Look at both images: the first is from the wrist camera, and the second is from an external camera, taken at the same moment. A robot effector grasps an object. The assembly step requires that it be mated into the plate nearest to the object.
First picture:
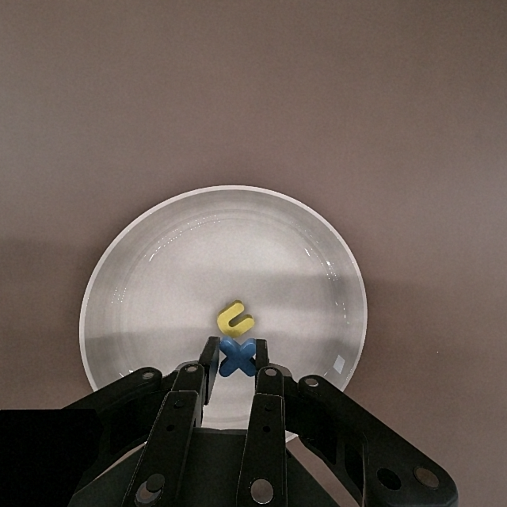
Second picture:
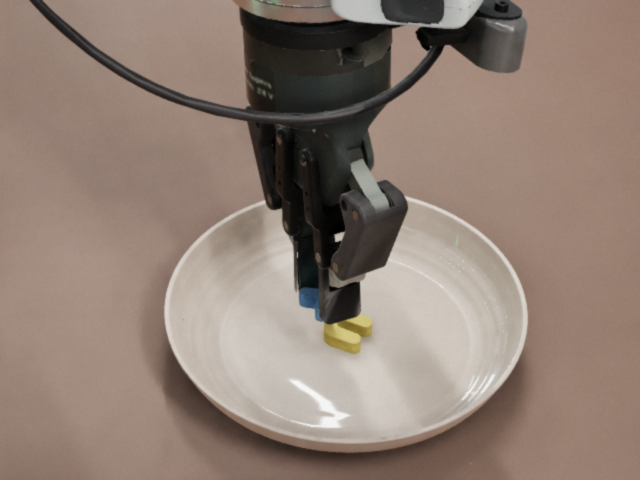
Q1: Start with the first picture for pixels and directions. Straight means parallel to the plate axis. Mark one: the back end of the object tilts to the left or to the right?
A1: left
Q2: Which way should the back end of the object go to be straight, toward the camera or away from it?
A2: Away from the camera, by 4°.
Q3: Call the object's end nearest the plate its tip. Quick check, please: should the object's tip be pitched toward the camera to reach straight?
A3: Yes
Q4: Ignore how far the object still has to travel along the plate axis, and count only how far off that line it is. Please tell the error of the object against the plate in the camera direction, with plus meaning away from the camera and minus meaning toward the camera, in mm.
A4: +12.1 mm
